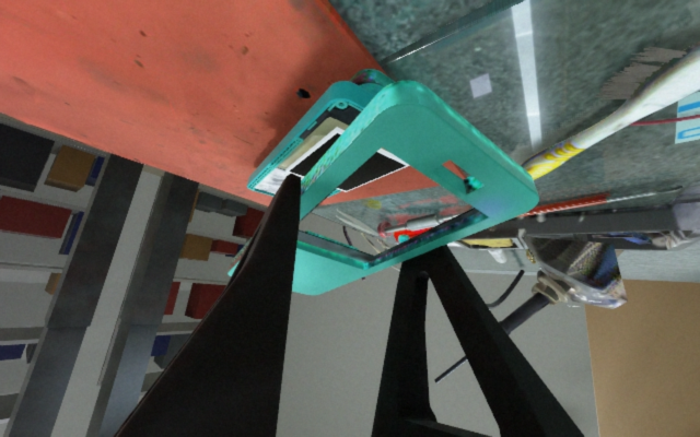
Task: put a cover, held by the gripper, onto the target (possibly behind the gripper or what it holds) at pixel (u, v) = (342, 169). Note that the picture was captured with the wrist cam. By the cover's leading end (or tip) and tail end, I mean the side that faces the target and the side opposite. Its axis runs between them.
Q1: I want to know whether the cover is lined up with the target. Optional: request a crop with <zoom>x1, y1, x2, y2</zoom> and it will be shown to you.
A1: <zoom>160, 0, 530, 370</zoom>
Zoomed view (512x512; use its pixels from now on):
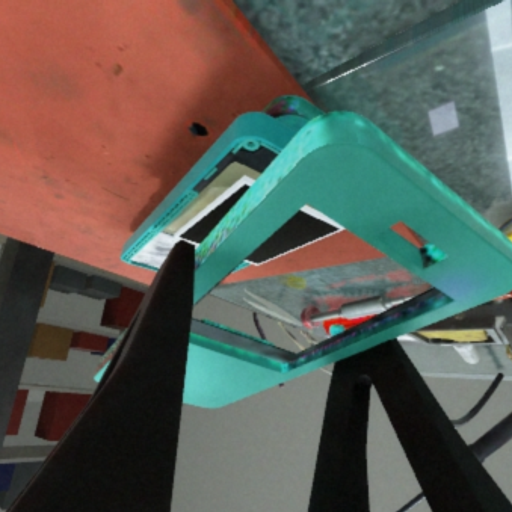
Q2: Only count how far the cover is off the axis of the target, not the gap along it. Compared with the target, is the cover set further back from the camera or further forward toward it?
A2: Further forward
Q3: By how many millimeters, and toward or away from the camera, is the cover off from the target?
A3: 19.3 mm toward the camera.
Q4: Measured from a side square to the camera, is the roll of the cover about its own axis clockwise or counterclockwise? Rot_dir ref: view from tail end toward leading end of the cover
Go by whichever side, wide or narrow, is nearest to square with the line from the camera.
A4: clockwise
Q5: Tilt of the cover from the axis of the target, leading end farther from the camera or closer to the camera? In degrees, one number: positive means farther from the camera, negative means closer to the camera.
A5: +17
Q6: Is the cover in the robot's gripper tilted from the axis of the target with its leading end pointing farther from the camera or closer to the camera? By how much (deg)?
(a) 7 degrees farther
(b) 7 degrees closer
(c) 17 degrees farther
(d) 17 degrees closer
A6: c
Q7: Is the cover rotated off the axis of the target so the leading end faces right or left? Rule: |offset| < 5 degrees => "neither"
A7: neither
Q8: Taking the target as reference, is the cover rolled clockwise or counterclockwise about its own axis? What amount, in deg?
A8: 1 degree counterclockwise
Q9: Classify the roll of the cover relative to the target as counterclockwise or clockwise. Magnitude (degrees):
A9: 1 degree counterclockwise
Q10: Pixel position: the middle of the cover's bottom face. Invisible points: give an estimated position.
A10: (236, 322)
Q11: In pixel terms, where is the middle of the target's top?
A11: (252, 234)
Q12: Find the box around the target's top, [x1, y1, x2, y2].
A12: [172, 179, 346, 266]
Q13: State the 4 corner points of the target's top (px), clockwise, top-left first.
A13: (172, 238), (243, 179), (346, 229), (257, 266)
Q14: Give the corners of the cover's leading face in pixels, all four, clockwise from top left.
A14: (302, 109), (495, 255), (215, 389), (97, 358)
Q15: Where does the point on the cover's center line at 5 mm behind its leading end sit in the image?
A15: (234, 337)
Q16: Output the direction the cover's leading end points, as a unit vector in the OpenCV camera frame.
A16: [0.06, -0.85, 0.52]
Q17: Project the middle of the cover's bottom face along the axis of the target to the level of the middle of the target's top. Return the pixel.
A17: (250, 207)
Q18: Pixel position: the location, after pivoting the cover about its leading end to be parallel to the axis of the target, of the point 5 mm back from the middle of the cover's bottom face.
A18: (234, 339)
